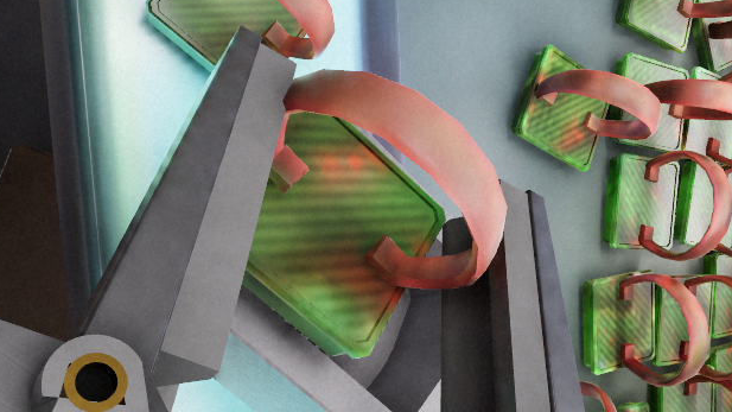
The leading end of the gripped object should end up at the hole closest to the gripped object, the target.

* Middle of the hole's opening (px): (384,290)
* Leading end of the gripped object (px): (314,227)
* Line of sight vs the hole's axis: 35.5°
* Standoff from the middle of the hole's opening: 6.1 mm
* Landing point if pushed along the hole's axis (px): (301,233)
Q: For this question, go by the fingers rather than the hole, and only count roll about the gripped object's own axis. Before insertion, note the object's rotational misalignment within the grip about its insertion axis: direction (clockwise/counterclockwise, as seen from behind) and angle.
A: Clockwise, 17.4°
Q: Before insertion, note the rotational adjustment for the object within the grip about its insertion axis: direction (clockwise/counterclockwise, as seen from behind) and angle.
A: Counterclockwise, 17.4°
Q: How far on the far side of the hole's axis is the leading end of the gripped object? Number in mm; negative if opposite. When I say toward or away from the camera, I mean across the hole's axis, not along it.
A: -17.4
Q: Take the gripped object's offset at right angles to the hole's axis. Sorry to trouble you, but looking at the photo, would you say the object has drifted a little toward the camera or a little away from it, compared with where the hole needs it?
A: toward
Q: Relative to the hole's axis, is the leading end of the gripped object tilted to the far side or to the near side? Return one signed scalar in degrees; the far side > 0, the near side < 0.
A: 1.5
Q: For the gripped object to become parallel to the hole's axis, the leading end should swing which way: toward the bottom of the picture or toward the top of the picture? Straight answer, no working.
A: Up
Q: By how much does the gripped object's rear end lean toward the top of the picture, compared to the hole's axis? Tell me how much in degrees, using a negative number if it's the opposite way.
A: 4.7
